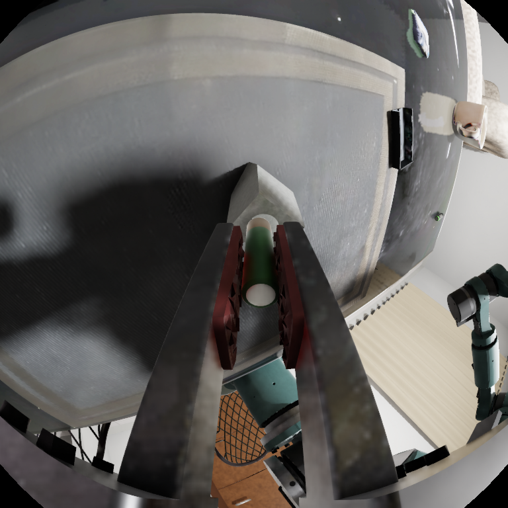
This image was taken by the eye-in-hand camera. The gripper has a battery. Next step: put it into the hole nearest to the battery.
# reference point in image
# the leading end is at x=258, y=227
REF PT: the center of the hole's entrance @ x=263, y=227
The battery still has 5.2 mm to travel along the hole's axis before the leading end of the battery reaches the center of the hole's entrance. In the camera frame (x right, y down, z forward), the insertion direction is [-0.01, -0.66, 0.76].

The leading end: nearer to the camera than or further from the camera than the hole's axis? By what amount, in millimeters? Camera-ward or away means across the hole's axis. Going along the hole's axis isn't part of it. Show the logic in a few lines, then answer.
Leading end at x=258, y=227, hole at x=263, y=227
Gap along the axis ≈ 5.2 mm
Pushed straight in, it lands at x=258, y=220
Its miss has a component of 7.0 px nearer to the camera
Scale that way ≈ 1.84 px/mm
Offset = 7.0 / 1.84 = 3.8 mm
Answer: nearer, 3.8 mm
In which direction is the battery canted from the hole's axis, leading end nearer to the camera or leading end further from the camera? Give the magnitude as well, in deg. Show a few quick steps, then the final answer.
If it were straight, the battery would be seen about 34° from end-on
It's seen about 23° from end-on
Its tail end leans 34 - 23 = 11° nearer to the camera, so its leading end points further from the camera
Answer: further, 11°
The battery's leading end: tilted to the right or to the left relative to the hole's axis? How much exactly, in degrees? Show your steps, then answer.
Leading end at x=258, y=227
30 mm back along its center line: x=259, y=265
If it were straight, that would be at x=261, y=278
The difference has a component of 0.3 px to the left
At about 3.13 px/mm, that's 0.3 / 3.13 = 0.1 mm
Its tail end leans asin(0.1 / 30) = 0° that way
Answer: 0°
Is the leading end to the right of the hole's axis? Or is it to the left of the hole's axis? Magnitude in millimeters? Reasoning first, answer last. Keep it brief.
Leading end at x=258, y=227, hole at x=263, y=227
Gap along the axis ≈ 5.2 mm
Pushed straight in, it lands at x=258, y=220
Its miss has a component of 4.4 px to the left
Scale that way ≈ 2.22 px/mm
Offset = 4.4 / 2.22 = 2.0 mm
Answer: left, 2.0 mm
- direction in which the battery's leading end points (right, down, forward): [0.01, -0.50, 0.86]
